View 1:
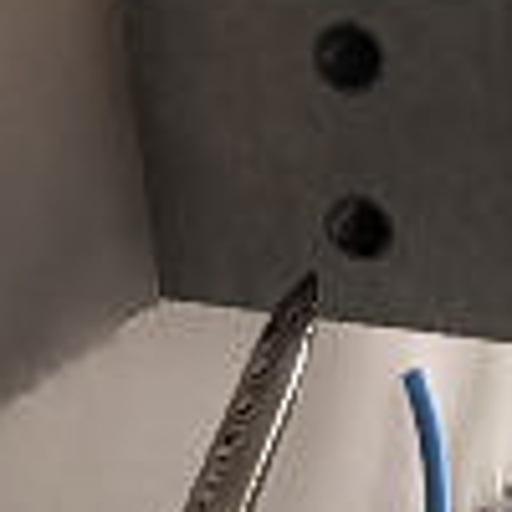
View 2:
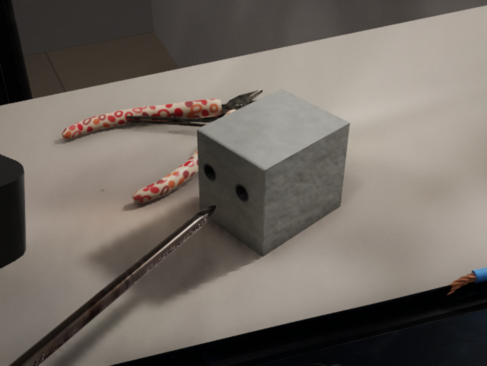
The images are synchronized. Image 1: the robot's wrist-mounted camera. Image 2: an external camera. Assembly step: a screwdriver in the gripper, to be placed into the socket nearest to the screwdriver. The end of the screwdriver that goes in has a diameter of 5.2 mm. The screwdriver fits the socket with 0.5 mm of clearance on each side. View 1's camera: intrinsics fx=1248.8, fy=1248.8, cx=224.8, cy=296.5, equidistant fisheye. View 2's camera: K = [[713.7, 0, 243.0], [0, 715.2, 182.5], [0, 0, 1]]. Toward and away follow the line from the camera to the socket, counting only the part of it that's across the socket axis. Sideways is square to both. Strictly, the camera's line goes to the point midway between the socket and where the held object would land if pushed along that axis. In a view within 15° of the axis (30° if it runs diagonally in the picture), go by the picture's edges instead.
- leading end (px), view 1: [313, 277]
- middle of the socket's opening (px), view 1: [359, 229]
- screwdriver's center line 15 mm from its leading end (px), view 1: [266, 394]
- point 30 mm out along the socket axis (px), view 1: [243, 384]
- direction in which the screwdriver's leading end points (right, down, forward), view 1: [0.32, -0.67, 0.67]
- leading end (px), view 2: [214, 206]
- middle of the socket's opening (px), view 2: [241, 193]
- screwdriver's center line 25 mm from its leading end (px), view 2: [173, 241]
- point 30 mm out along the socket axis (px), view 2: [179, 228]
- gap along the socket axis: 12.7 mm
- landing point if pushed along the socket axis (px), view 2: [240, 192]
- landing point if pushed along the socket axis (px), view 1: [357, 220]

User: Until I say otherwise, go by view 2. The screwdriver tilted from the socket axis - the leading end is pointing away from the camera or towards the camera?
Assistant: away

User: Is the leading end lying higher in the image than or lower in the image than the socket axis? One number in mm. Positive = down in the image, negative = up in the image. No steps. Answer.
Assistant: -0.6

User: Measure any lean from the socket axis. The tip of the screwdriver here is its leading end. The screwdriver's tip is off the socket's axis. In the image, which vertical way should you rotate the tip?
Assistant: Down
